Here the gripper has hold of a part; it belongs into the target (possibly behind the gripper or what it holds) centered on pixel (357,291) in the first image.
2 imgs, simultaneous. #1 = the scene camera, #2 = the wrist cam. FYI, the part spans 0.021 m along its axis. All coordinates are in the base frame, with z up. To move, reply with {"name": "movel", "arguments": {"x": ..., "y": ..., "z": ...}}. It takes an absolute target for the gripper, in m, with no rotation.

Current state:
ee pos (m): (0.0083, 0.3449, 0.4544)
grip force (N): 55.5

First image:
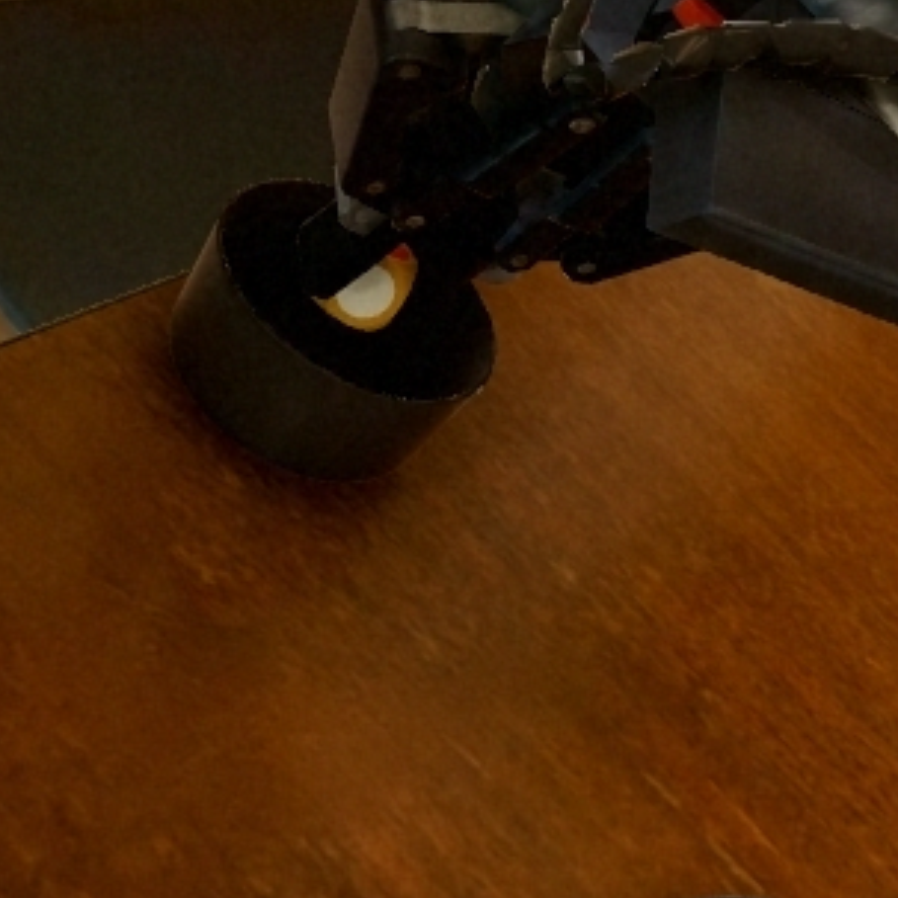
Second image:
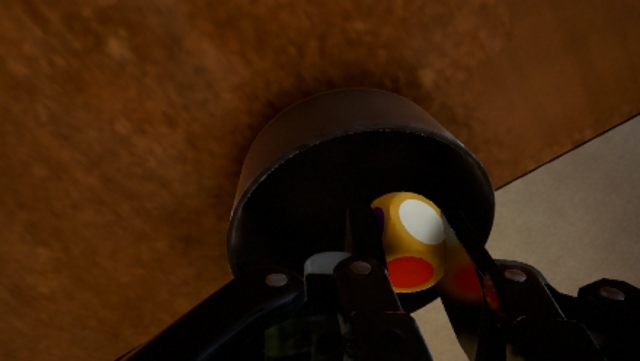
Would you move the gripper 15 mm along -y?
{"name": "movel", "arguments": {"x": 0.0083, "y": 0.3299, "z": 0.4544}}
